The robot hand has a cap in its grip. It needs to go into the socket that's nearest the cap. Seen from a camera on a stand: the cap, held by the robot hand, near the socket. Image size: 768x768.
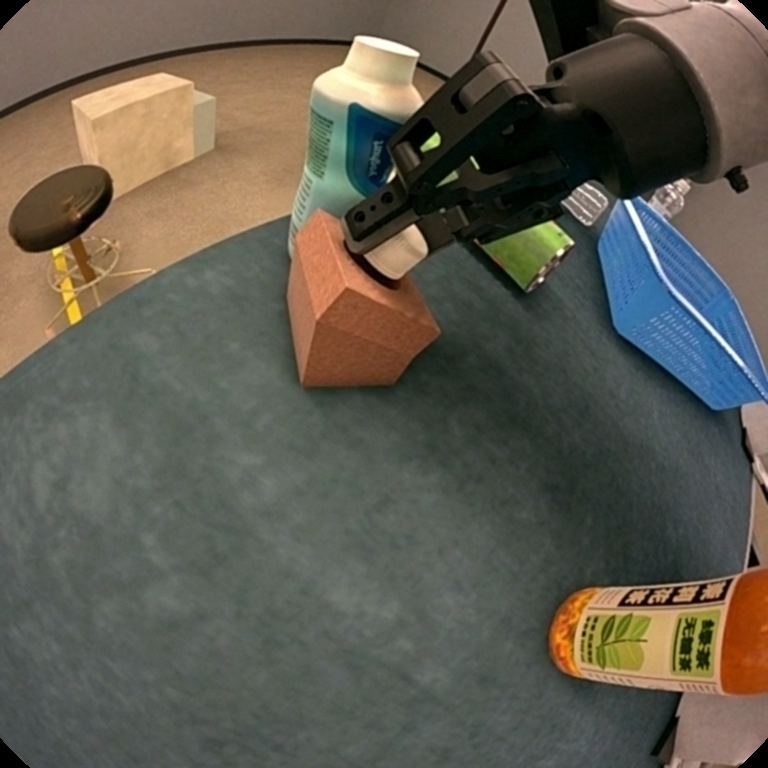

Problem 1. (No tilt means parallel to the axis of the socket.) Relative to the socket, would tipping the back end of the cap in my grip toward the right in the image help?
No
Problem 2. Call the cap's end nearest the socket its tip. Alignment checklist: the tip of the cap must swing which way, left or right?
right
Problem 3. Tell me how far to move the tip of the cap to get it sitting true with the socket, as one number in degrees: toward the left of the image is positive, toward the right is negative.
-7°
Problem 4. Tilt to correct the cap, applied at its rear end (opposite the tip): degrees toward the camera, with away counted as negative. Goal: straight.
-4°
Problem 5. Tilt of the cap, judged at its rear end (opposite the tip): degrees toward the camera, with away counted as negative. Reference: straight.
4°
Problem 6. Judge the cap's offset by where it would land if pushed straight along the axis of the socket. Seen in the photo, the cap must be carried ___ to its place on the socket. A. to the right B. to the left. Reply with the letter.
A
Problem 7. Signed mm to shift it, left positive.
-4 mm
